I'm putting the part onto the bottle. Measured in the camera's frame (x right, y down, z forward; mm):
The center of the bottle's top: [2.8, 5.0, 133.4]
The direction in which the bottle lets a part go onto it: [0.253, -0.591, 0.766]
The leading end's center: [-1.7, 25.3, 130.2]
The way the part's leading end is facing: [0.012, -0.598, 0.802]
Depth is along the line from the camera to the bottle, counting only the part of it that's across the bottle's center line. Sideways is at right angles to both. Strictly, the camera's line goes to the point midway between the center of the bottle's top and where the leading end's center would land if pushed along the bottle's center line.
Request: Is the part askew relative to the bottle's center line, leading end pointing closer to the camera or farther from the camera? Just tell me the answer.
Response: Farther
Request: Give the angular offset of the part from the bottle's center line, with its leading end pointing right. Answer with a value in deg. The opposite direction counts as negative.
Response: -13.3
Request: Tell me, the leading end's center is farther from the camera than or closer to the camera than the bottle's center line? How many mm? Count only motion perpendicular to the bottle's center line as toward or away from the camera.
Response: Farther, 13.8 mm
